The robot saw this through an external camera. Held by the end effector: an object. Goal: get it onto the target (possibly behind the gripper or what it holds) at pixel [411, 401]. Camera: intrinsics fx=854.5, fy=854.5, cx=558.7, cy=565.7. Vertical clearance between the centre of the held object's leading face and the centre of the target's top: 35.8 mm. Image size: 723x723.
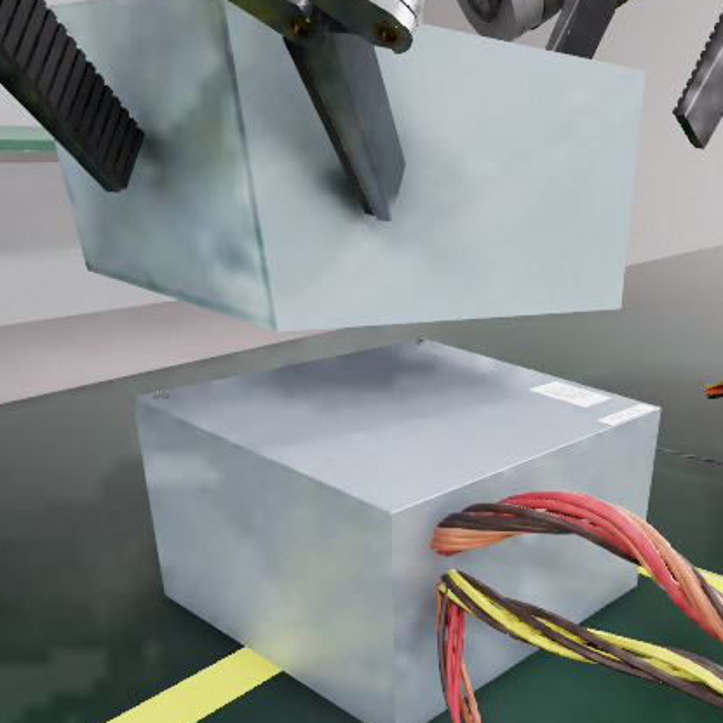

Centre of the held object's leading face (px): (359, 289)
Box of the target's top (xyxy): [130, 337, 662, 513]
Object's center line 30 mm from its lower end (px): (357, 209)
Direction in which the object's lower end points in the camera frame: [-0.08, 0.91, 0.41]
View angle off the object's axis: 83°
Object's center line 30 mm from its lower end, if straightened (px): (356, 209)
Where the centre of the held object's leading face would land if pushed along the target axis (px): (362, 376)
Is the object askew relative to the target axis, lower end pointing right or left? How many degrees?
Left, 1°
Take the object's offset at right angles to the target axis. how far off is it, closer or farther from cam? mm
farther, 33 mm
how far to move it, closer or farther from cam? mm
closer, 33 mm
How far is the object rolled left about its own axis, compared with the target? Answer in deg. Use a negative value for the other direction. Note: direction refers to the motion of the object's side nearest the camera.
6
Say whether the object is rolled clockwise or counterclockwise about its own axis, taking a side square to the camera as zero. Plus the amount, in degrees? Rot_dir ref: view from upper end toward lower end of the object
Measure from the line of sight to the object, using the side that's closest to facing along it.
Counterclockwise, 34°
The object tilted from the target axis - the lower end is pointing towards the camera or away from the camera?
Towards
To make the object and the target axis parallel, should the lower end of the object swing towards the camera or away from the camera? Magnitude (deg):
Away, 4°
